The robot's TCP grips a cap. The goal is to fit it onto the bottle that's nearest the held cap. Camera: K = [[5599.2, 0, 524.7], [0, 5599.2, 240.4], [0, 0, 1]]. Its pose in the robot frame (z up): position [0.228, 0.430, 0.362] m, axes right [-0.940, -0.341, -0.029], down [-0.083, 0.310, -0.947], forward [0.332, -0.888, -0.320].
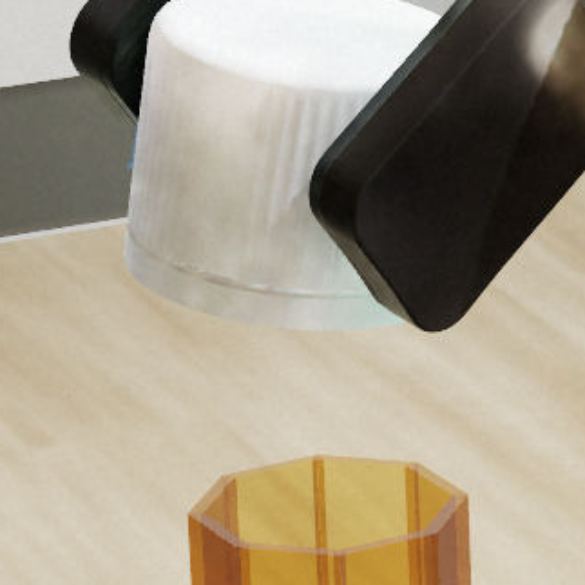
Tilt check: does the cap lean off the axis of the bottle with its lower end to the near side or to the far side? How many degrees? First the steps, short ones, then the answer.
Lower end at (288, 271)
20 mm back along its center line: (308, 73)
If it were straight, that would be at (279, 71)
The difference has a component of 1.9 px to the near side
At about 3.07 px/mm, that's 1.9 / 3.07 = 0.6 mm
Its rear end leans asin(0.6 / 20) = 2° that way, so its lower end points to the far side
So: Far side, 2°
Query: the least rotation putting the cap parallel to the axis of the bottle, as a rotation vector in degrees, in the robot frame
[-1, 8, 0]
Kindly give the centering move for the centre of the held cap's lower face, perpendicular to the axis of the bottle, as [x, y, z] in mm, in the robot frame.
[-5.2, 5.3, 0.0]
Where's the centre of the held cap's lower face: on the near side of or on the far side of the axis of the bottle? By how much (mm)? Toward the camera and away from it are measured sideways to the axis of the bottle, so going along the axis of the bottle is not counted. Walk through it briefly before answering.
Lower end at (288, 271), bottle at (327, 503)
Gap along the axis ≈ 21.4 mm
Pushed straight on, it lands at (298, 479)
Its miss has a component of 25.8 px to the far side
Scale that way ≈ 3.75 px/mm
Offset = 25.8 / 3.75 = 6.9 mm
So: Far side, 6.9 mm
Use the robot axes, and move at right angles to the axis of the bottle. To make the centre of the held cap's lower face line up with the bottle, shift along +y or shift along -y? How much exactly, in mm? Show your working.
Move right ≈ 2.7 mm, along [-0.92, -0.39, 0.00]
Move to the far side ≈ -6.9 mm, along [0.39, -0.92, 0.00]
y: 2.7 × -0.39 + -6.9 × -0.92 = 5.3 mm
So: +y, 5.3 mm
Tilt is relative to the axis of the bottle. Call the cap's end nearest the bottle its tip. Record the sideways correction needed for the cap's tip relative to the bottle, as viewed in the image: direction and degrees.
Right, 8°
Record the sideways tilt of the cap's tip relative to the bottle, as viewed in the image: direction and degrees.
Left, 8°
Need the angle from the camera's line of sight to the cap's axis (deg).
69°
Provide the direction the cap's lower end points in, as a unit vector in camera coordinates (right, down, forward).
[-0.11, 0.93, 0.34]
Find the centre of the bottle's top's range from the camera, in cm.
53.7 cm
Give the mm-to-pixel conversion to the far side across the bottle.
3.8
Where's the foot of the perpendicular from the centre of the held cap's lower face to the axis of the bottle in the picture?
(318, 293)
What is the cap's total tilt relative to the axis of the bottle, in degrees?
8°
